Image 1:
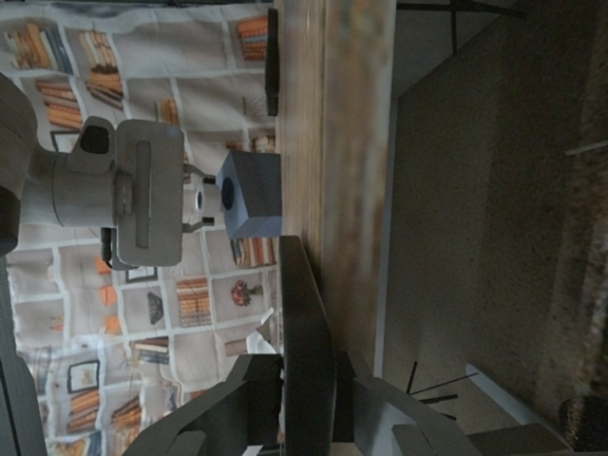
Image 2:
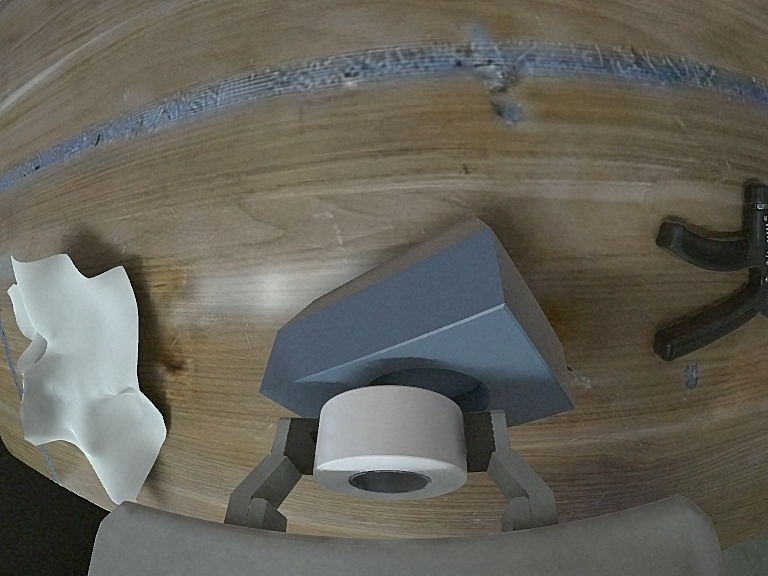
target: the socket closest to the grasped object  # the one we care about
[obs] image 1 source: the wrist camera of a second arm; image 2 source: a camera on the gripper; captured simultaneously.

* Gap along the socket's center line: 14.7 mm
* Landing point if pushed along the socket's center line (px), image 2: (394, 387)
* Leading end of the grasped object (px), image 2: (391, 420)
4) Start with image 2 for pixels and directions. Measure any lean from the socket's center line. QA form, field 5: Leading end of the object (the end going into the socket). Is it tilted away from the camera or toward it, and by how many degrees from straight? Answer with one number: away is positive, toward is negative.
2°
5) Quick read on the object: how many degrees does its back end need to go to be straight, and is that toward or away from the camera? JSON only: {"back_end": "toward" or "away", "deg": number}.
{"back_end": "away", "deg": 2}
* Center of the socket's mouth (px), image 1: (227, 193)
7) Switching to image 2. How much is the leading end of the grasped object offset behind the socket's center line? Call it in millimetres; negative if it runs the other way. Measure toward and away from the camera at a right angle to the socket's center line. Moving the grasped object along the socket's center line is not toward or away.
-11.5
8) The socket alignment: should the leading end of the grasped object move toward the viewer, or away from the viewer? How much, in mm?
Away, 11.5 mm
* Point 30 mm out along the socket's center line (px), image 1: (208, 193)
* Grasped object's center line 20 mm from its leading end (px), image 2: (390, 470)
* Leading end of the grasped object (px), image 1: (215, 201)
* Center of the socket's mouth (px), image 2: (426, 401)
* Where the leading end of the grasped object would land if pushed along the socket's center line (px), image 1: (224, 201)
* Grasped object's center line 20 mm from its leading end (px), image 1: (202, 200)
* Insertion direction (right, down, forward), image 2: [0.09, -0.72, 0.69]
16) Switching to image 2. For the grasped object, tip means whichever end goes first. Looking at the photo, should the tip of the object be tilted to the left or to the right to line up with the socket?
To the right.
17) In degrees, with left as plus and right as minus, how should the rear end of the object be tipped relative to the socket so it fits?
+3°
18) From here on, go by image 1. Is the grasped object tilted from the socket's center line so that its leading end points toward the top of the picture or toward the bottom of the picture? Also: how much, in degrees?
Down, 3 degrees
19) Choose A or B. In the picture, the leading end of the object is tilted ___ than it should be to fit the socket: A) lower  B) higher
A
